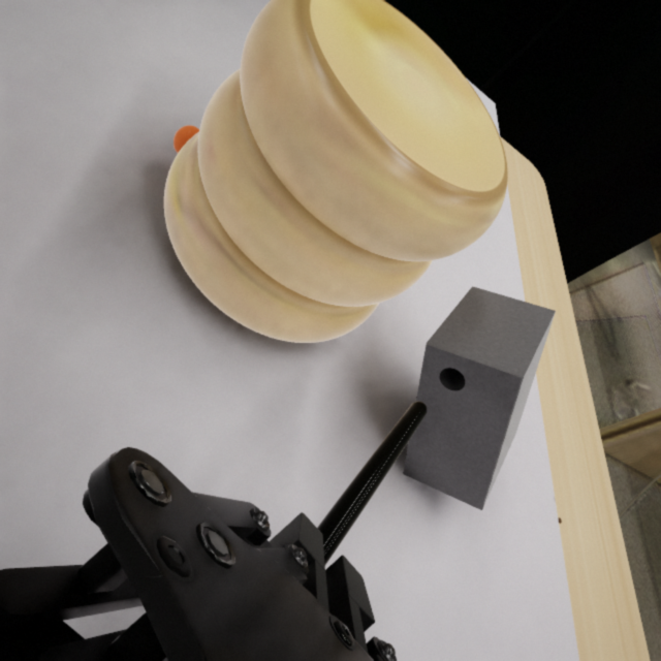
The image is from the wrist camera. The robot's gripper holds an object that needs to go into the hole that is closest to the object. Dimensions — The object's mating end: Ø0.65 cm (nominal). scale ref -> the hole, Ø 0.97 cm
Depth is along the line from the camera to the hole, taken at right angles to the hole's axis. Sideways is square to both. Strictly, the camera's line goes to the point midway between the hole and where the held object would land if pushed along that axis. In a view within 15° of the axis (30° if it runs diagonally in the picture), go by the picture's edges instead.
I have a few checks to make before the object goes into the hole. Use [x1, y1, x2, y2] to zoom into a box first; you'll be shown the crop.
[330, 330, 500, 500]
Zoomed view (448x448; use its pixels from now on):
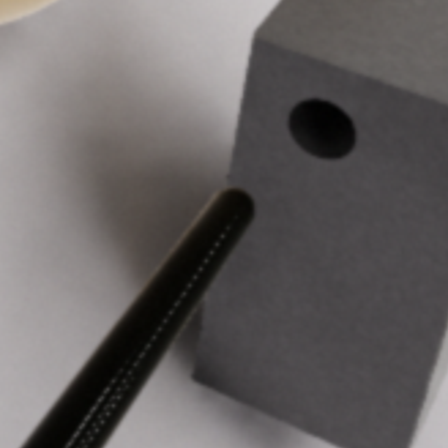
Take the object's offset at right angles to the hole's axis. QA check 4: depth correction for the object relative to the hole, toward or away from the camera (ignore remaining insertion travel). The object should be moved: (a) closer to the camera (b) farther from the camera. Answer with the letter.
b
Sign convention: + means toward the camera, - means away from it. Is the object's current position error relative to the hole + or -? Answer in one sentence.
The error is +.
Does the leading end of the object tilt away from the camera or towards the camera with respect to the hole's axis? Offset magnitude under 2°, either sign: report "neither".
neither
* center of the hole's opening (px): (321, 129)
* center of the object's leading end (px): (241, 197)
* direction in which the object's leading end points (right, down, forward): [0.51, -0.44, 0.74]
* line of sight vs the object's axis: 41.7°
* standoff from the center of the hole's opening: 25.0 mm
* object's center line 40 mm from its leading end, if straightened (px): (92, 410)
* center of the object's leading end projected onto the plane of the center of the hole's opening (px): (312, 97)
